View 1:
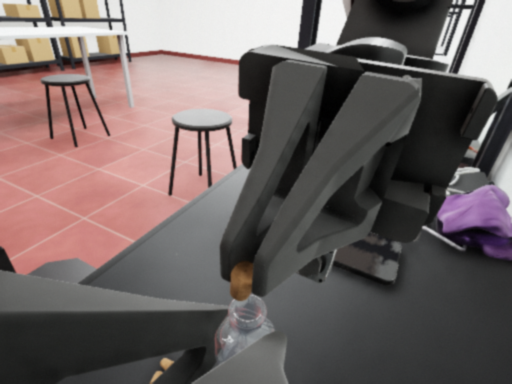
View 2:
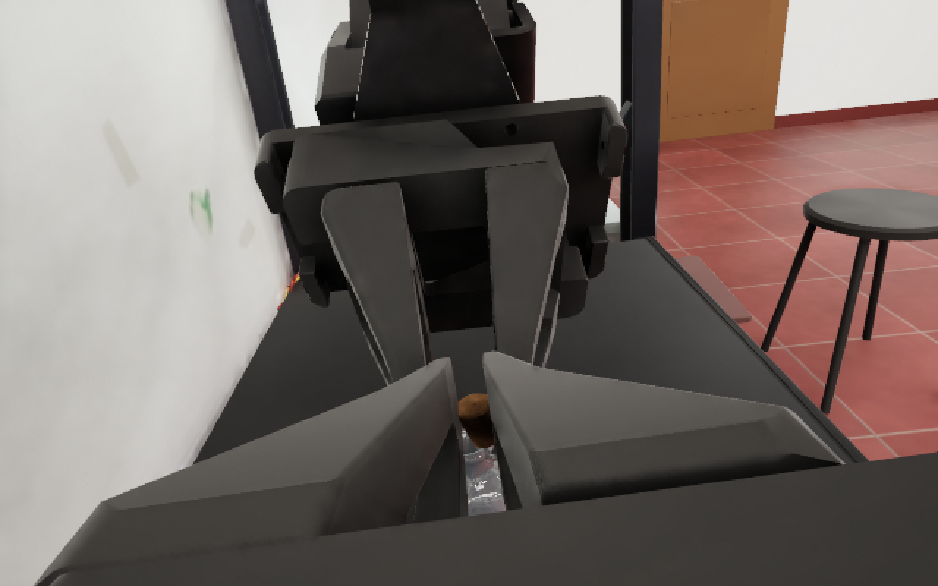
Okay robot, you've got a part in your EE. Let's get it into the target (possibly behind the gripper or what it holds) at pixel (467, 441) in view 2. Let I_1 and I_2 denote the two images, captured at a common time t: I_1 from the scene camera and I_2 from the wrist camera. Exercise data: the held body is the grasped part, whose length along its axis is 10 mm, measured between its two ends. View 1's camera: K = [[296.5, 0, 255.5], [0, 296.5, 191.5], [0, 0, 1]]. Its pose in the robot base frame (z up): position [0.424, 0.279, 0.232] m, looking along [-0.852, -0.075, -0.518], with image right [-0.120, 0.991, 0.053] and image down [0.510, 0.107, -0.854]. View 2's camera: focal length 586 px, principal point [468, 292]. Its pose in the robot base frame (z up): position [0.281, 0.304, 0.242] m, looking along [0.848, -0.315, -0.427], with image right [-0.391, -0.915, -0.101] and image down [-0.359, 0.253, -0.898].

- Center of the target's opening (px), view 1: [247, 308]
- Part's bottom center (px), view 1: [238, 294]
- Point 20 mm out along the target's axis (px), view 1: [251, 252]
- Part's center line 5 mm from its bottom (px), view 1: [243, 282]
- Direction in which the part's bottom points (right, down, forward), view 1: [-0.26, 0.79, 0.56]
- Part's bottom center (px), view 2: [487, 441]
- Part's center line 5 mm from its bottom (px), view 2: [479, 422]
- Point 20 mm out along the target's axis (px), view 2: [457, 358]
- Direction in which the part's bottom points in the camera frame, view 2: [0.31, 0.84, 0.45]
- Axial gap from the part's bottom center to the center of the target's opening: 1.1 mm
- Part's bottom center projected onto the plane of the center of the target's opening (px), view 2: [487, 445]
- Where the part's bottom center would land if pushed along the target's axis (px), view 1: [238, 296]
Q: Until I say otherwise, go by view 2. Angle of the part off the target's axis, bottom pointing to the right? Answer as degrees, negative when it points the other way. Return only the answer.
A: +12
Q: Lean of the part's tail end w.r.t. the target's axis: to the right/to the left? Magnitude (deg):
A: Left, 12 degrees
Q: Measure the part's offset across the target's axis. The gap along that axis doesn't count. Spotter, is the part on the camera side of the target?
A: Yes
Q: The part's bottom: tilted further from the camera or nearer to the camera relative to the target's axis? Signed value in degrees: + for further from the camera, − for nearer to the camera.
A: +2
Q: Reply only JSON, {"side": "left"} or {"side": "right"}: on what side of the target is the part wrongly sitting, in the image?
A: {"side": "right"}
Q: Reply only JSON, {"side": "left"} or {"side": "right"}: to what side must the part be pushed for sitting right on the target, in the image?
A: {"side": "left"}
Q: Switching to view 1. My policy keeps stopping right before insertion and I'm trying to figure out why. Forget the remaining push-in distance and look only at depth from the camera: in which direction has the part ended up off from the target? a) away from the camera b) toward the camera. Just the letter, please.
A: a
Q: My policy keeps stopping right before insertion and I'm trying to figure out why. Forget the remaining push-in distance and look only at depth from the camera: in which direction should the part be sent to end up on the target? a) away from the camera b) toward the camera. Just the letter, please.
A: b
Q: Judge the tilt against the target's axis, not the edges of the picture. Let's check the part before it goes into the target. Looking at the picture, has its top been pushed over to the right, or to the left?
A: Right
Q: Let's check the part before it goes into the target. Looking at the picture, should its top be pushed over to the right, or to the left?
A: Left
